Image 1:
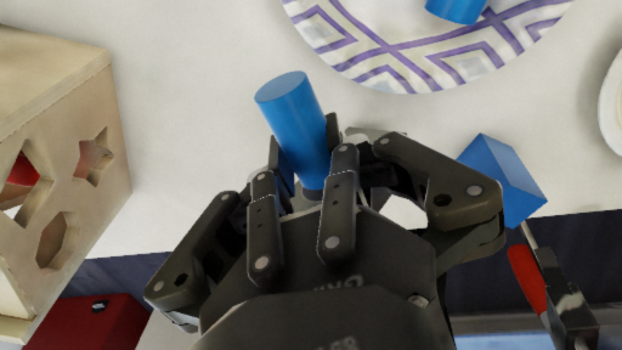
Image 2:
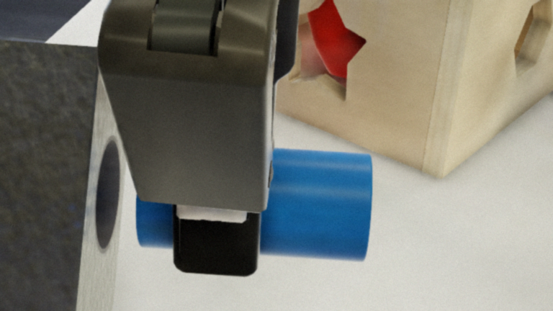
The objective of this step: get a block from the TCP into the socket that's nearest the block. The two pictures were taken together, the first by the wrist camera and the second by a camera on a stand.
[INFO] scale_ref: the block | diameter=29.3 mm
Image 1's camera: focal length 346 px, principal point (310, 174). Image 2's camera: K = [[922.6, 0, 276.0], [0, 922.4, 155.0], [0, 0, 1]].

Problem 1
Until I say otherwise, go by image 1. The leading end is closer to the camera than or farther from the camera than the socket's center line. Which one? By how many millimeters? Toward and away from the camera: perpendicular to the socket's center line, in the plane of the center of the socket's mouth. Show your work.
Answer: Image 1: leading end at (323, 173), socket at (324, 183)
Image 2: leading end at (145, 193), socket at (108, 194)
Let g be the gap along the axis, d the offset away from image 1's camera, and s the offset to the right in image 1
s ≈ 2.2 mm
In image 1 it looks 6.1 mm out along the axis: 0.8 g + 0.6 d = 6.1
In image 2 it looks -1.0 mm across the axis (down is positive): 0.6 d + 0.8 s = -1.0
Solving: g = 11.1 mm, d = -4.6 mm
Answer: 4.6 mm closer
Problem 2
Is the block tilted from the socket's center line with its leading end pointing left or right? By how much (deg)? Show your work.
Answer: Leading end at (323, 173)
50 mm back along its center line: (287, 102)
If it were straight, that would be at (288, 102)
The difference has a component of 1.0 px left
At about 1.93 px/mm, that's 1.0 / 1.93 = 0.5 mm
Its back end leans asin(0.5 / 50) = 1° that way, so its leading end points right
Answer: 1° right
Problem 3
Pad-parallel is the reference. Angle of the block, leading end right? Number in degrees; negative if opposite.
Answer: +1
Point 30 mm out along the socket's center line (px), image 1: (306, 146)
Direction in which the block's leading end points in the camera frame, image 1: [0.39, 0.73, 0.57]
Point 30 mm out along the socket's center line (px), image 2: (216, 202)
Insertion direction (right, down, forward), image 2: [-1.00, -0.07, 0.03]
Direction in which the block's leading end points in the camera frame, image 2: [-1.00, -0.06, 0.02]
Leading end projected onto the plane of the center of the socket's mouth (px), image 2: (105, 190)
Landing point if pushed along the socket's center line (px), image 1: (329, 186)
